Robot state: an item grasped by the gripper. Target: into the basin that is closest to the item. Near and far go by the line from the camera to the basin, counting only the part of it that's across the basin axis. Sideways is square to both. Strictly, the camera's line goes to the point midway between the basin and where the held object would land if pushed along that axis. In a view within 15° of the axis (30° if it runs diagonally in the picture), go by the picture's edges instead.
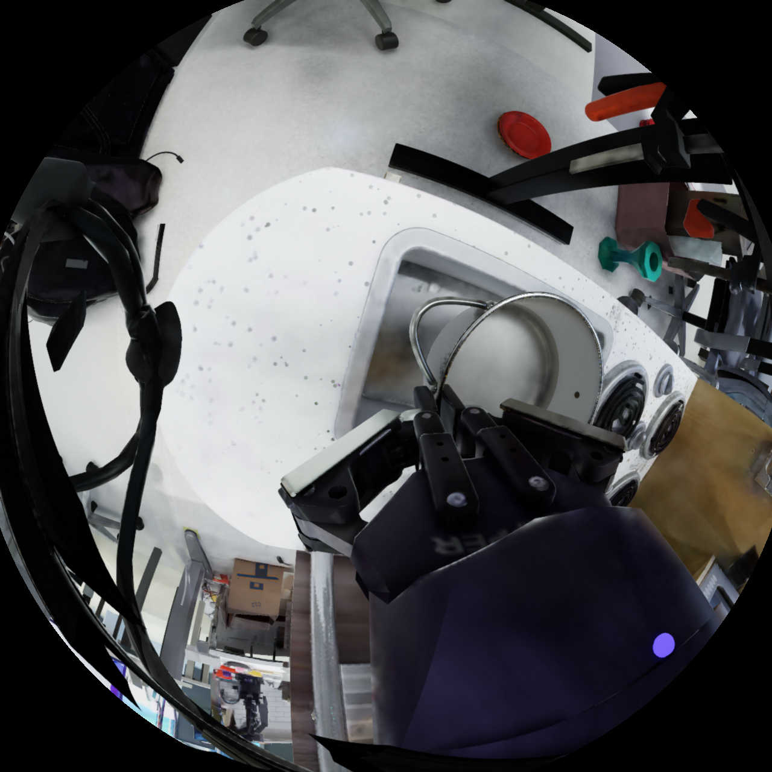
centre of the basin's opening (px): [501, 383]
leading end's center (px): [491, 375]
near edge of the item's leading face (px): [443, 335]
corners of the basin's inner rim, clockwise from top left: [405, 241], [609, 337], [543, 464], [347, 441]
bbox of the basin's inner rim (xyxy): [347, 241, 609, 464]
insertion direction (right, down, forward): [-0.13, -0.43, 0.89]
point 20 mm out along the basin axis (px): [512, 394]
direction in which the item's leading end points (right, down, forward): [-0.12, -0.29, 0.95]
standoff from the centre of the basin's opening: 7.7 mm
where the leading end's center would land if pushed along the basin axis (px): [486, 371]
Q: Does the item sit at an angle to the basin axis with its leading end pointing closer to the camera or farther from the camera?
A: farther
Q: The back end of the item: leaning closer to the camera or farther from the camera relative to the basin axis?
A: closer
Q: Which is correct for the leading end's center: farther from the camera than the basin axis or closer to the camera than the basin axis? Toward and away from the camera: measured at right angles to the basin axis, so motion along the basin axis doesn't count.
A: closer
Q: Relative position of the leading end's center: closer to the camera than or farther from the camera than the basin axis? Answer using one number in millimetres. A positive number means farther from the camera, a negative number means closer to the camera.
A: -20.2
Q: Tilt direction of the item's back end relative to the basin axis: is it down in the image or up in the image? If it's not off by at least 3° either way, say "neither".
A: up
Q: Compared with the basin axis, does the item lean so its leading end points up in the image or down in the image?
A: down
